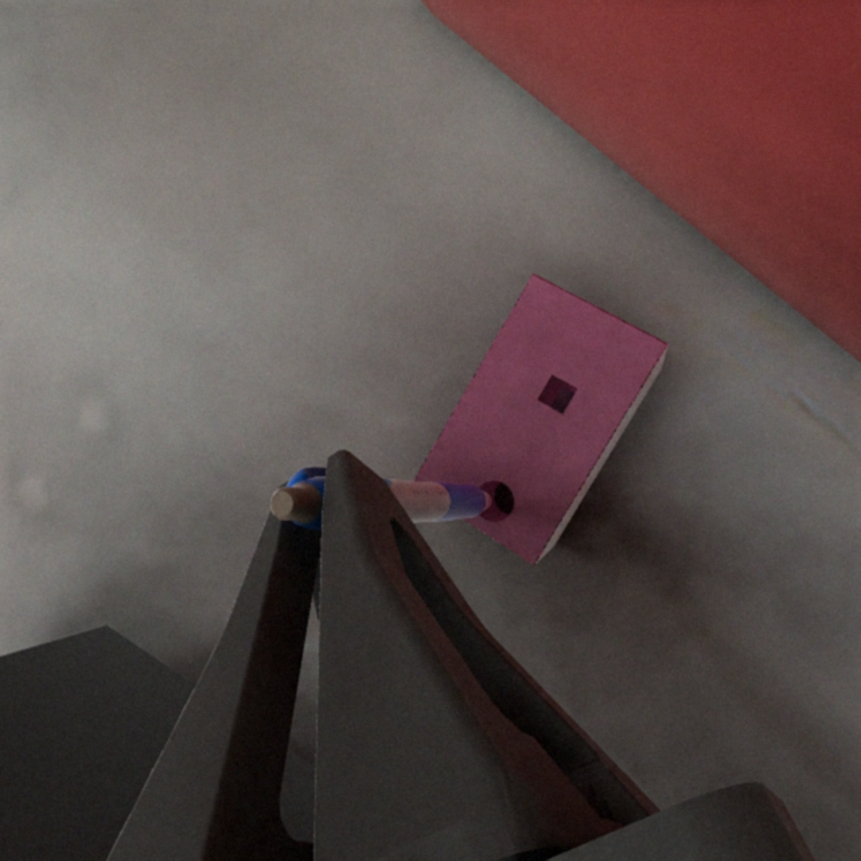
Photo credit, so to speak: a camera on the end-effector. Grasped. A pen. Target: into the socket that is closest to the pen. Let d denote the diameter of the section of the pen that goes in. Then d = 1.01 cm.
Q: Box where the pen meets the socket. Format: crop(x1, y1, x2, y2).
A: crop(410, 430, 550, 570)
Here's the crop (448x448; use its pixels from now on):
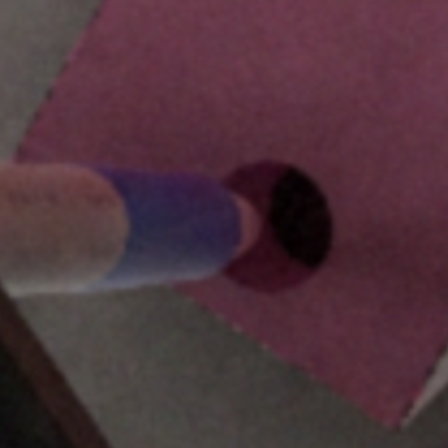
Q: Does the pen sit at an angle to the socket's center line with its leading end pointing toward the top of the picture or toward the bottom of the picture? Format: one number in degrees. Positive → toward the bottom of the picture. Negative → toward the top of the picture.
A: 3
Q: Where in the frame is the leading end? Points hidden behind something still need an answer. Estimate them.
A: [241, 225]
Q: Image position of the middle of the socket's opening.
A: [267, 226]
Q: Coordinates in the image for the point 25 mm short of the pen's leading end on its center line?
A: [180, 225]
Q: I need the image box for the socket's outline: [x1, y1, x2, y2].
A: [203, 161, 332, 292]
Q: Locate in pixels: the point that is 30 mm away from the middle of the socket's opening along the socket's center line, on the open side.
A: [207, 241]
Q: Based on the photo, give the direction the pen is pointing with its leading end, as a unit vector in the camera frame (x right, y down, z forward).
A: [0.30, 0.09, 0.95]
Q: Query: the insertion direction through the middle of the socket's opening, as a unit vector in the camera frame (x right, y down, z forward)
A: [0.27, 0.05, 0.96]
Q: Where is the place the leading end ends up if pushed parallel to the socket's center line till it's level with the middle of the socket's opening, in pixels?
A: [247, 223]
